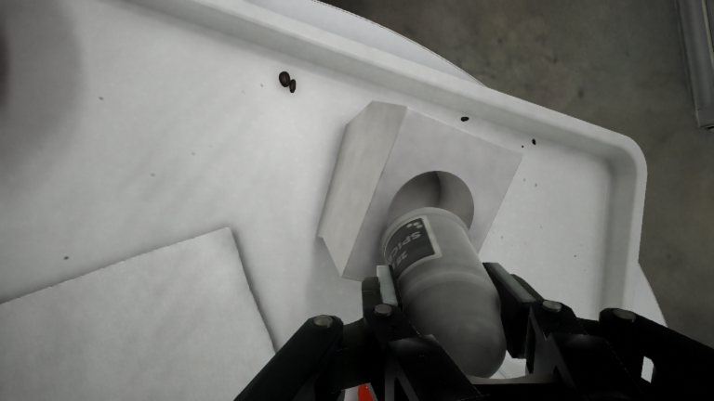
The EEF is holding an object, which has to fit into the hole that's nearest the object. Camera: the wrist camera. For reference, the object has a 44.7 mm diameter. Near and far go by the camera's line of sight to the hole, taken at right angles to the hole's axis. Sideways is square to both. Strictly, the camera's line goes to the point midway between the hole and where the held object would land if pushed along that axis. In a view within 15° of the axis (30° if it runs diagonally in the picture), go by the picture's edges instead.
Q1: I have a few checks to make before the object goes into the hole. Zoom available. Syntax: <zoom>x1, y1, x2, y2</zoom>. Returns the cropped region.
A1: <zoom>210, 71, 540, 401</zoom>
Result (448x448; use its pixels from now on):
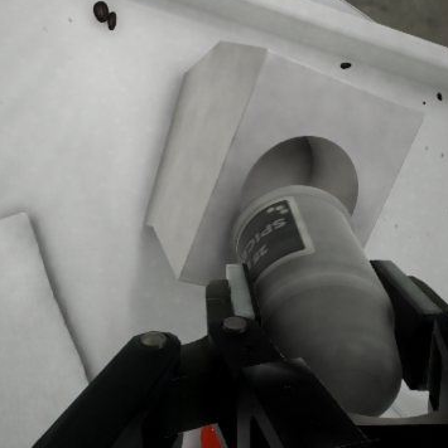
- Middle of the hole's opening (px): (300, 198)
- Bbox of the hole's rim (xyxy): [239, 135, 358, 257]
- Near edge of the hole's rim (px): (257, 160)
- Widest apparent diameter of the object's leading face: 122 px
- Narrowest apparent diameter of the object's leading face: 102 px
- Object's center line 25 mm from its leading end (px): (305, 279)
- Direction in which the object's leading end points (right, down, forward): [-0.02, -0.40, 0.91]
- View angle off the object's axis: 33 degrees
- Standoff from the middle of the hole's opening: 8 mm
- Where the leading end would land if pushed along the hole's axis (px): (282, 230)
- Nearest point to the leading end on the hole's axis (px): (309, 206)
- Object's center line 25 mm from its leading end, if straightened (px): (324, 270)
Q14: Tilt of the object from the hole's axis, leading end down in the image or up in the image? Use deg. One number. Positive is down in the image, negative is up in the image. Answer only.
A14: -14
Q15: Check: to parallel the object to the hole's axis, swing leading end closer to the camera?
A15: Yes
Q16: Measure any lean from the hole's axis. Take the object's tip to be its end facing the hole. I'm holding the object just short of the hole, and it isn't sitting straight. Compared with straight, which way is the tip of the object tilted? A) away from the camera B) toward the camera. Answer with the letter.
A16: A
